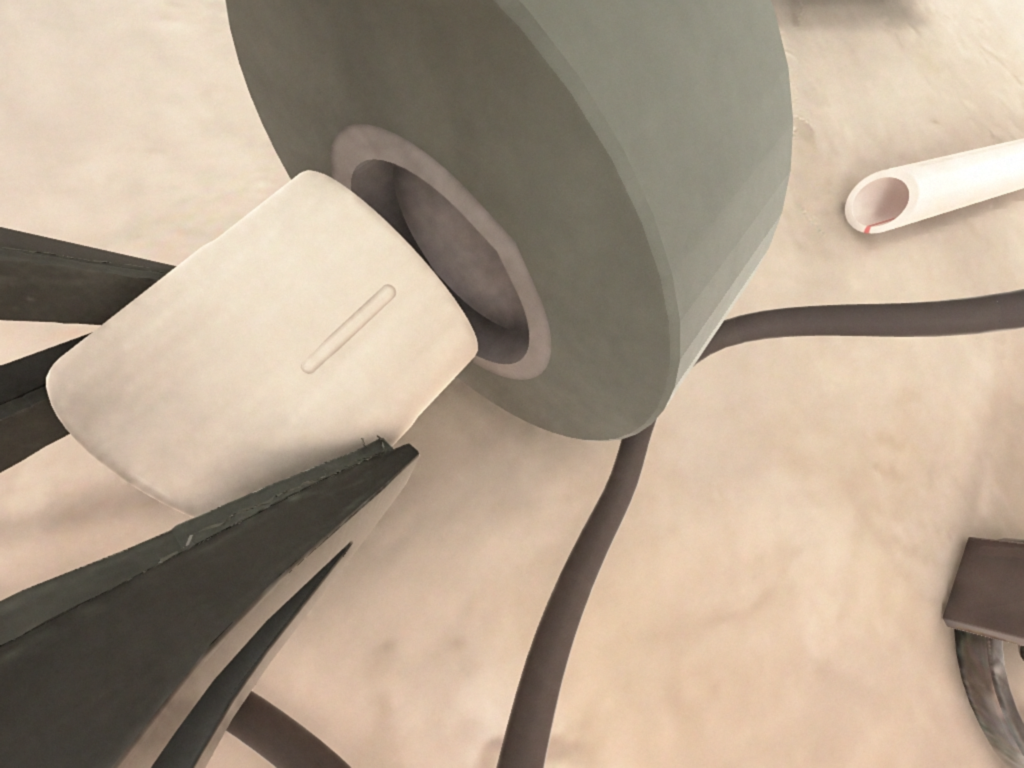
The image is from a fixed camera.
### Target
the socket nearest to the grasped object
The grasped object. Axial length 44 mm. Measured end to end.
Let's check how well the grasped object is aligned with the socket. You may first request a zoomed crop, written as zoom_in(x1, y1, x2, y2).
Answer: zoom_in(80, 0, 660, 580)
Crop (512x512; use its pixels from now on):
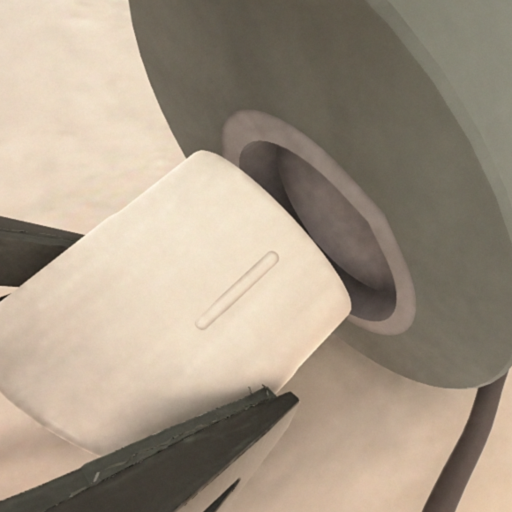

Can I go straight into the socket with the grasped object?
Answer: Not yet. Tilt the grasped object's tail end 2.9° up in the image and 7.0° toward the camera, pivoting on its leading end. Shift the grasped object 5.3 mm down in the image and 3.3 mm toward the camera. Then guide it straight in.
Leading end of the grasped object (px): (281, 243)
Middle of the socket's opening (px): (316, 247)
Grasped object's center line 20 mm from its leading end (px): (209, 309)
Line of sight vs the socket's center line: 67.1°
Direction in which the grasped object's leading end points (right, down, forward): [0.65, -0.73, 0.21]
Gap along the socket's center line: 4.2 mm
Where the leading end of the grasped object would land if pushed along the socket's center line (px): (295, 231)
